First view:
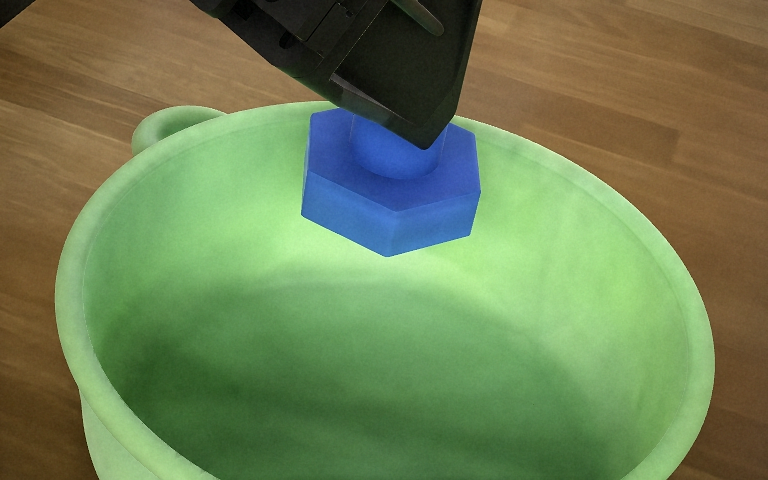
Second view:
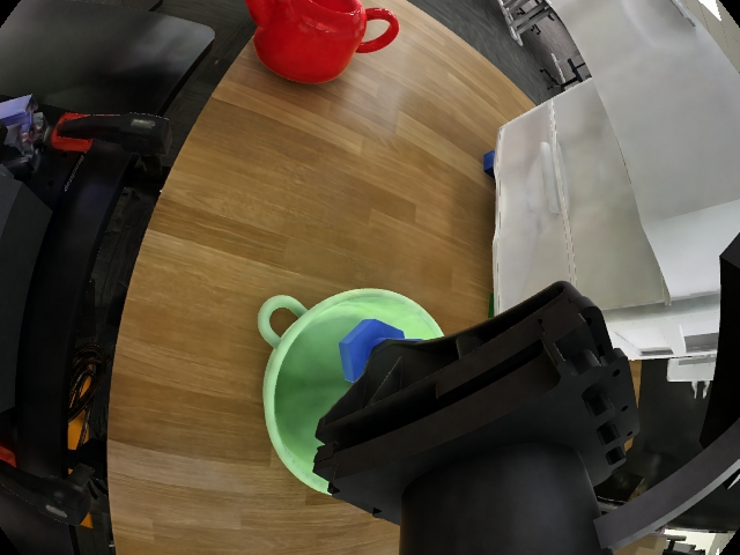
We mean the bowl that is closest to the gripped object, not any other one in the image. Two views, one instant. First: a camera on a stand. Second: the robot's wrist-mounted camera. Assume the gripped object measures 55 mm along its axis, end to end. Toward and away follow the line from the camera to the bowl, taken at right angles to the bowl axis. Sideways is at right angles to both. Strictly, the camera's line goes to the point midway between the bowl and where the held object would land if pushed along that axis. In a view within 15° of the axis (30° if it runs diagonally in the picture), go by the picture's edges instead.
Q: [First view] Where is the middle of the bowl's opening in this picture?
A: [390, 283]
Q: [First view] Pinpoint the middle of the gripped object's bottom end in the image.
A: [385, 196]
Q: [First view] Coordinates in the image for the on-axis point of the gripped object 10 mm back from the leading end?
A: [391, 165]
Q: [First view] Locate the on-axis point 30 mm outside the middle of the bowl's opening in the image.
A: [409, 183]
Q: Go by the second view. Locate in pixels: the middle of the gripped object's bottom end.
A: [369, 354]
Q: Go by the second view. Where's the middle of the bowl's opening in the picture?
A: [377, 399]
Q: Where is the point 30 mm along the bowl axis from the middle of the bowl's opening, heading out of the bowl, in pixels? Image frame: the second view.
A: [402, 407]
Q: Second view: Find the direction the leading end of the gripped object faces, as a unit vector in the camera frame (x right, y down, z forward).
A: [-0.52, 0.15, 0.84]
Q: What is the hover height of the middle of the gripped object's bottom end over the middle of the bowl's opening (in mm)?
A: 0.7 mm
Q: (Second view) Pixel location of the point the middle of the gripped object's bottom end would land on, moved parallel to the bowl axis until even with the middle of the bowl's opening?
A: [368, 354]
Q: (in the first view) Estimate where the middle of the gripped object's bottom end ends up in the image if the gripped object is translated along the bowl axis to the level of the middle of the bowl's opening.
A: [385, 198]
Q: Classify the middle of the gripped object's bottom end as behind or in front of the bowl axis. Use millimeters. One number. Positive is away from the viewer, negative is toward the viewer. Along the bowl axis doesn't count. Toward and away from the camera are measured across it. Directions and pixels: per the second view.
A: -15.4
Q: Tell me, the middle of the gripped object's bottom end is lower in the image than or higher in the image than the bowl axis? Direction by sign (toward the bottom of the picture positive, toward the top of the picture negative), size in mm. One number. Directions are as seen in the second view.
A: -28.8
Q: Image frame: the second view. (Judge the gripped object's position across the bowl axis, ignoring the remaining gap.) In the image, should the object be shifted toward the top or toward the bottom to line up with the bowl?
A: Toward the bottom
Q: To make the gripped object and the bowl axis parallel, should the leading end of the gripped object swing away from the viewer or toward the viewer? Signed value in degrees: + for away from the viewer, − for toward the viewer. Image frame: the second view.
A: 1
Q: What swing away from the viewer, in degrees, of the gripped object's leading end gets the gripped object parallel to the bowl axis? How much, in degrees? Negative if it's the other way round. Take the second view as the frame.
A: 1
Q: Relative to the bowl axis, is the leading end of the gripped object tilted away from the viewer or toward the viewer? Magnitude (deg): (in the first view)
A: 0°
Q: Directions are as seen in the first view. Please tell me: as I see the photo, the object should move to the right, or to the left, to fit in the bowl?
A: To the right
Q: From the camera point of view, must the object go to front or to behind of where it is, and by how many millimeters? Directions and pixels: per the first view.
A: To front, 32.3 mm
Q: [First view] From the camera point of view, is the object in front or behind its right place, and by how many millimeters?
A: Behind, 32.3 mm
